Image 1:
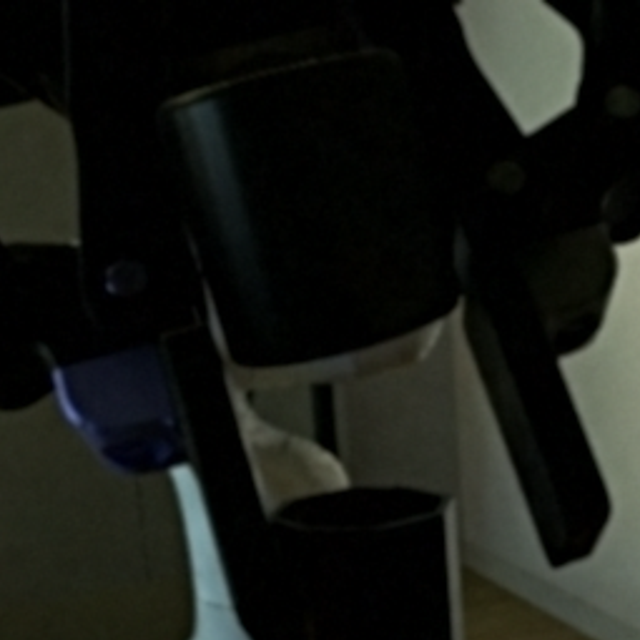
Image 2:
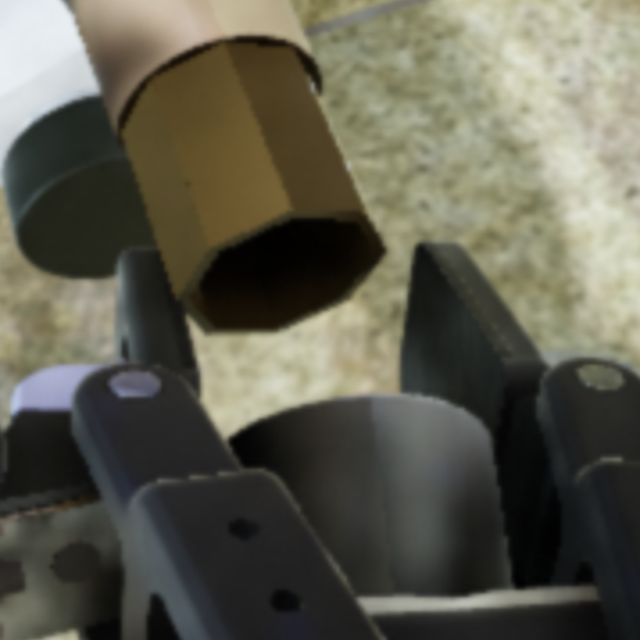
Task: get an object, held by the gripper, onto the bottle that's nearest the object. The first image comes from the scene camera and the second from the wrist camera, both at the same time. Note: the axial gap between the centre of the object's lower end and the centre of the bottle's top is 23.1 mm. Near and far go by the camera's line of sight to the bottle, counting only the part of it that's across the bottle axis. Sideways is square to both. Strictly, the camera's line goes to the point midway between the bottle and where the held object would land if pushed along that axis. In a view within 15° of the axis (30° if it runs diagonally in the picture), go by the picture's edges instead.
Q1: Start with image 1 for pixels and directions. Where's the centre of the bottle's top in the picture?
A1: [362, 506]

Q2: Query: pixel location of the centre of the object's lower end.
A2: [349, 335]

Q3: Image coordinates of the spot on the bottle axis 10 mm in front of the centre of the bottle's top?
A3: [356, 433]

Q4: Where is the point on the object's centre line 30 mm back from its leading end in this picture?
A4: [282, 101]

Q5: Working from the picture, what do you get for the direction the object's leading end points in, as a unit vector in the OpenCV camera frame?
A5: [0.23, 0.93, 0.30]

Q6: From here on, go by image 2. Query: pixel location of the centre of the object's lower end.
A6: [346, 453]

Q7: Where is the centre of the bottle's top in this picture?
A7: [283, 276]

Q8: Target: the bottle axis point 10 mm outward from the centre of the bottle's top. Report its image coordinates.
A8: [310, 350]

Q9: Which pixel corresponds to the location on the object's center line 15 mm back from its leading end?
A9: [360, 587]

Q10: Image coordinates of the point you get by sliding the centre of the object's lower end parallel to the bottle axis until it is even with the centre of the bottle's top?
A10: [283, 276]

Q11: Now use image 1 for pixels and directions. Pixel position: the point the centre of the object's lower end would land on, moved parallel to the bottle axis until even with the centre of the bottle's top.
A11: [362, 506]

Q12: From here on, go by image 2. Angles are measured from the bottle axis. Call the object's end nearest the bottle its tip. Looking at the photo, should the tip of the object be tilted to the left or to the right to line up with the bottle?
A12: To the left.

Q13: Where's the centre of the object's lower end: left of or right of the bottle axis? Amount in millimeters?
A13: 0 mm
